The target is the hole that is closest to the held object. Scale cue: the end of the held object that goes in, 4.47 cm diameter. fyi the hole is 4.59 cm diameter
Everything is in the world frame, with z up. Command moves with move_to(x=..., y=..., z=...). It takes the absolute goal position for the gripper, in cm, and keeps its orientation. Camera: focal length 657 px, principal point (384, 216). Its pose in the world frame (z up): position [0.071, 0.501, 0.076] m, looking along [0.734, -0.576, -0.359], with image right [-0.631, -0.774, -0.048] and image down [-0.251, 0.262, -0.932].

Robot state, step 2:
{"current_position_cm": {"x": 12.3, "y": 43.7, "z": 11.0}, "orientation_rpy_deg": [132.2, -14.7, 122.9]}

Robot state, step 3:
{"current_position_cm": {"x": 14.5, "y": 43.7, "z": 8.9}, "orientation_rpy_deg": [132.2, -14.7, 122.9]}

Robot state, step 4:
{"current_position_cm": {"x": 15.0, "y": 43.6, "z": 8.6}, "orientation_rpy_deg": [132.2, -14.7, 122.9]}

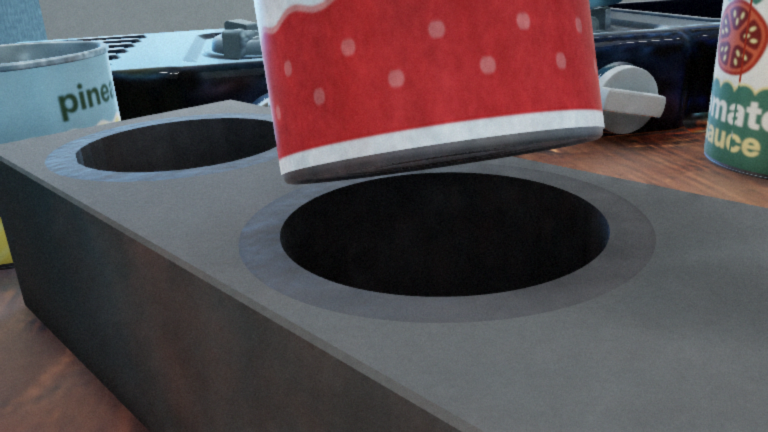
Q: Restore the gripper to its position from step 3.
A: move_to(x=14.5, y=43.7, z=8.9)

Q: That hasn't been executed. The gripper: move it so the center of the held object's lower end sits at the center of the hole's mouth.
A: move_to(x=15.0, y=43.6, z=7.8)

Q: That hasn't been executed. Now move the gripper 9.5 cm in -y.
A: move_to(x=15.0, y=34.1, z=8.6)
